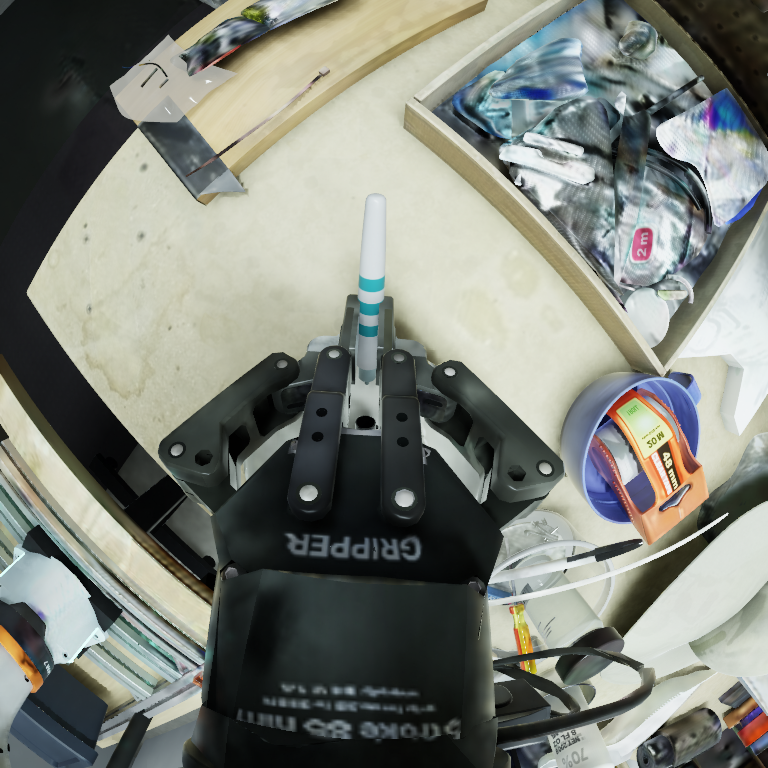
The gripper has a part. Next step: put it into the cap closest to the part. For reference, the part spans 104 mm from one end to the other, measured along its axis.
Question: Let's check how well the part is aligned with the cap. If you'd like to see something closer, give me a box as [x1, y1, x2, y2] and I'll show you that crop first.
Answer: [290, 310, 460, 480]
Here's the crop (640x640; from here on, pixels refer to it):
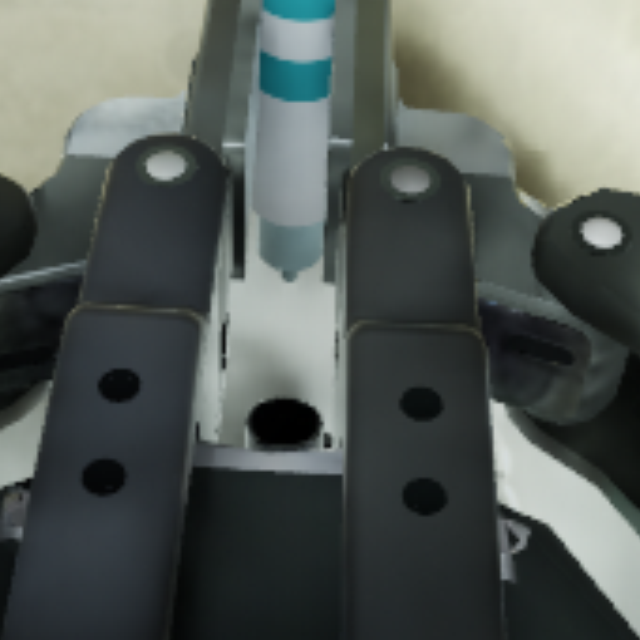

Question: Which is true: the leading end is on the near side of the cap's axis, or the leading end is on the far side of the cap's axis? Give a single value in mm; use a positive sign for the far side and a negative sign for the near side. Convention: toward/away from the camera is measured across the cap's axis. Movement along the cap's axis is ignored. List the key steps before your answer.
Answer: Leading end at (289,279), cap at (284,421)
Gap along the axis ≈ 30.2 mm
Pushed straight in, it lands at (286,435)
Its miss has a component of 13.1 px to the near side
Scale that way ≈ 4.37 px/mm
Offset = 13.1 / 4.37 = 3.0 mm
Answer: -3.0

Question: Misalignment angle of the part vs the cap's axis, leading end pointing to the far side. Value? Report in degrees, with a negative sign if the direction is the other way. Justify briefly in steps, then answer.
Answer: If it were straight, the part would be seen about 53° from end-on
It's seen about 43° from end-on
Its back end leans 53 - 43 = 10° to the near side, so its leading end points to the far side
Answer: 10

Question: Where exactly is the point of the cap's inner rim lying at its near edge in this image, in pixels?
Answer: (283,445)

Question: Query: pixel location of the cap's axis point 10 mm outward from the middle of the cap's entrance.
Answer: (284,373)

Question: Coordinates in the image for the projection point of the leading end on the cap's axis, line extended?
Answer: (286,266)
